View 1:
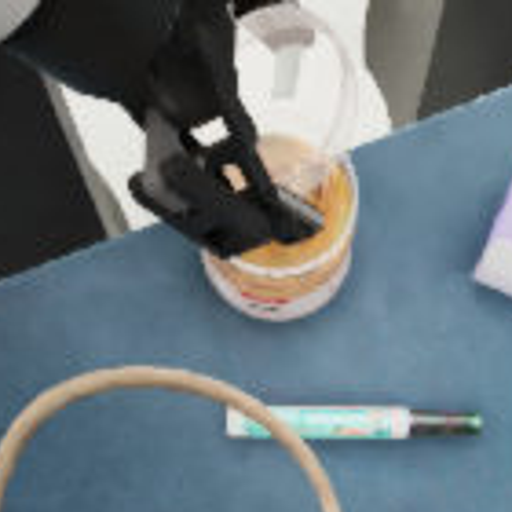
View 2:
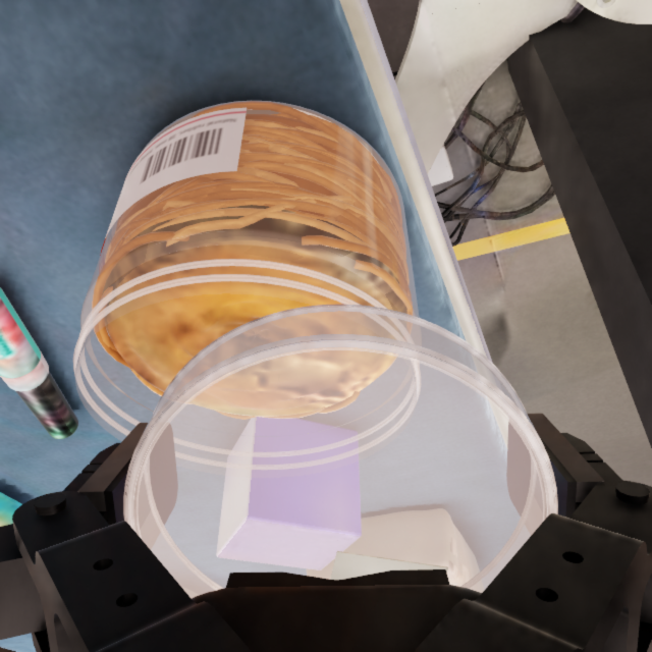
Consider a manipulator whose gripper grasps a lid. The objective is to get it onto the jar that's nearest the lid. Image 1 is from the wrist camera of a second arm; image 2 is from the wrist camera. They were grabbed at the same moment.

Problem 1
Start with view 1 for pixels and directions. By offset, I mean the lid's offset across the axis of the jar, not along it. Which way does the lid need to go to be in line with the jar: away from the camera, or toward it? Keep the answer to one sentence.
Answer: It needs to go toward the camera.
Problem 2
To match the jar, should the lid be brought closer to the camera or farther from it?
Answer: Closer
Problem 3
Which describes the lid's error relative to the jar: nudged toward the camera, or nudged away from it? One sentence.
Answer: It's nudged away from the camera.
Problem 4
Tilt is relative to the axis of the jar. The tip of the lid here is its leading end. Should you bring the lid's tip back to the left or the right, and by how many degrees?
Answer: The left, 27.2°
